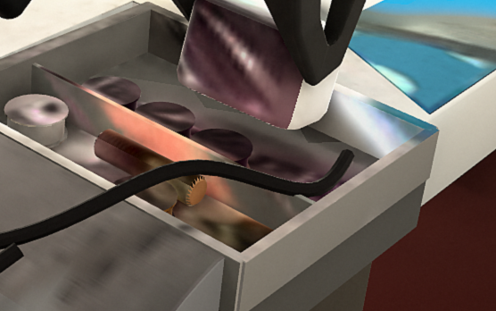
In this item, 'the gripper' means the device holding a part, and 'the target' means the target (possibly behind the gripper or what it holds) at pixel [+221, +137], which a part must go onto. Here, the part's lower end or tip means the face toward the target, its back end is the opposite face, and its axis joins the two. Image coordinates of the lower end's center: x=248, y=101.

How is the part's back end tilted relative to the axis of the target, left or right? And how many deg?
Right, 8°
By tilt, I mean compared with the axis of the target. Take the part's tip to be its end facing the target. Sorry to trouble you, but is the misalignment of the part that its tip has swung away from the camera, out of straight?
No
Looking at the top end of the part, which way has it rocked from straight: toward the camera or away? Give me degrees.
Away from the camera, 10°
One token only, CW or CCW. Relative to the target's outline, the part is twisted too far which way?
CCW
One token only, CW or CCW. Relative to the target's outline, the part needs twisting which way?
CW
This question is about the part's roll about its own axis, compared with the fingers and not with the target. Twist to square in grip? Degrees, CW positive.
+10°
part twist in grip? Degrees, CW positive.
-10°
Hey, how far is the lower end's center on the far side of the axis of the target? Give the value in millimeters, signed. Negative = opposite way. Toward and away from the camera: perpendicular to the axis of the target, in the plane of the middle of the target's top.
-0.2
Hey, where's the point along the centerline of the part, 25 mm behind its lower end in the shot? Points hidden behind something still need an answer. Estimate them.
x=268, y=31
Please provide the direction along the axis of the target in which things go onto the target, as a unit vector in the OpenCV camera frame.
[-0.11, 0.87, 0.48]
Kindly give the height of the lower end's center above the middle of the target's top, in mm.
14.9 mm
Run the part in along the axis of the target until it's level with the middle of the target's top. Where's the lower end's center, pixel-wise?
x=244, y=140
